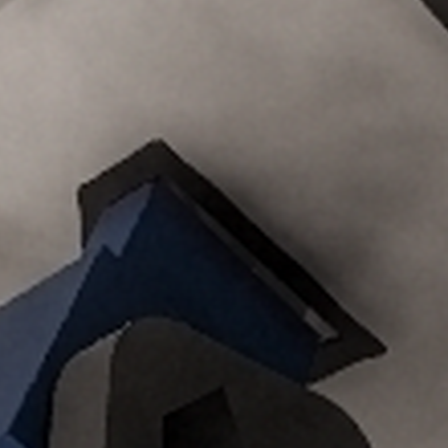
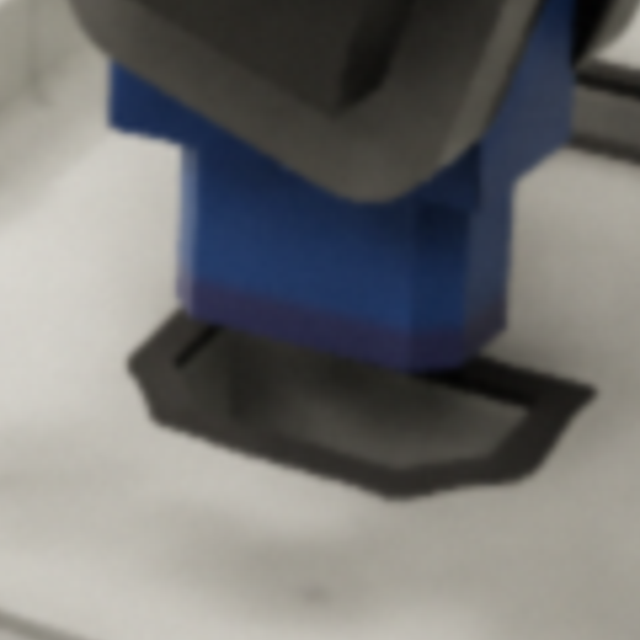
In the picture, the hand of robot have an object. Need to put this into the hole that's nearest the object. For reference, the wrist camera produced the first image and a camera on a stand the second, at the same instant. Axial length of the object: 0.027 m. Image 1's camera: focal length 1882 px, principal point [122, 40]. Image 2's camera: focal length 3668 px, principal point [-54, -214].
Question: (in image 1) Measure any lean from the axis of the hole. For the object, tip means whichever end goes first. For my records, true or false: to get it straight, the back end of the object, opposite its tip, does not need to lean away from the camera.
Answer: False
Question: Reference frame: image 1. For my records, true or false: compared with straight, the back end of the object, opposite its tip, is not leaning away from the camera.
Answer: True
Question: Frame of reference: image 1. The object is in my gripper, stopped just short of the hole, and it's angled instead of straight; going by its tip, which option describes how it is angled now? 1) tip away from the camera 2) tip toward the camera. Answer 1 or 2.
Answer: 1
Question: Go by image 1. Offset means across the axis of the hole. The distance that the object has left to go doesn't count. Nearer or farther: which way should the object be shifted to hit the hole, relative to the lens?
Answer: Farther
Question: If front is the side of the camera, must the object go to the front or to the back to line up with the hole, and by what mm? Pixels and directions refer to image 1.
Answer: To the back, 3.0 mm.
